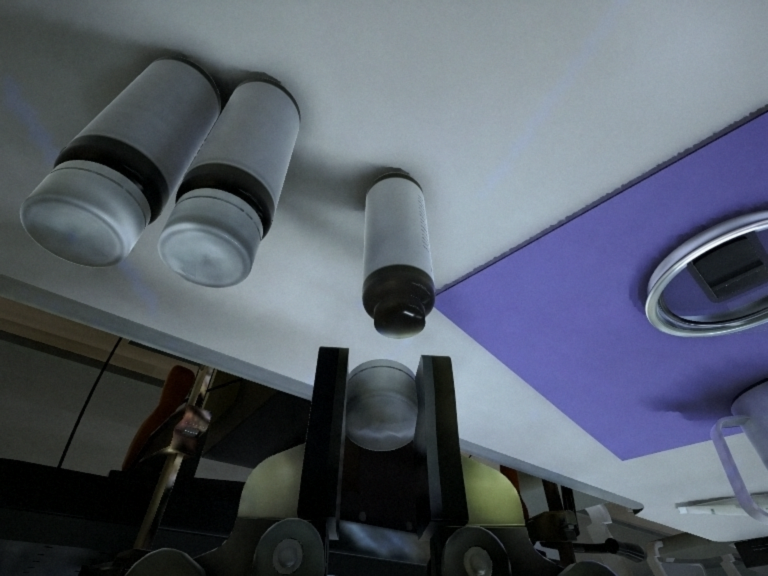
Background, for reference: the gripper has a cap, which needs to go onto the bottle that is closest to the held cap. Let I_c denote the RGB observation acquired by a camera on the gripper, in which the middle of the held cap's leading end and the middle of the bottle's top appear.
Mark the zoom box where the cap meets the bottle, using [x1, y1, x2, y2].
[270, 290, 470, 490]
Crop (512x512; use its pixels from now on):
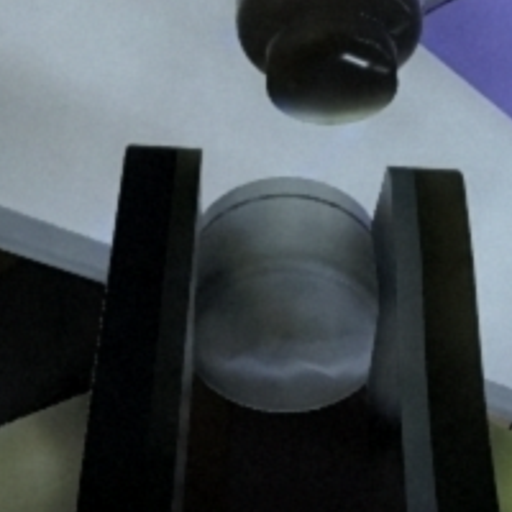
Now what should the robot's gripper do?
Tilt the cap's tail end 20.8 degrees further from the camera, pivoting on its leading end. Shift the cap 6 mm to the right and 5 mm nearer to the camera. Then push it straight on.
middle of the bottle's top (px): [332, 86]
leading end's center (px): [285, 252]
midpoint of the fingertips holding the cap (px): [291, 208]
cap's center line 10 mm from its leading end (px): [285, 316]
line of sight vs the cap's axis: 40.7 degrees
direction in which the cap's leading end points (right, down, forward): [-0.01, -0.45, 0.89]
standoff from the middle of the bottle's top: 19 mm
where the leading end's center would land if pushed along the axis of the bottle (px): [285, 111]
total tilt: 20.8 degrees
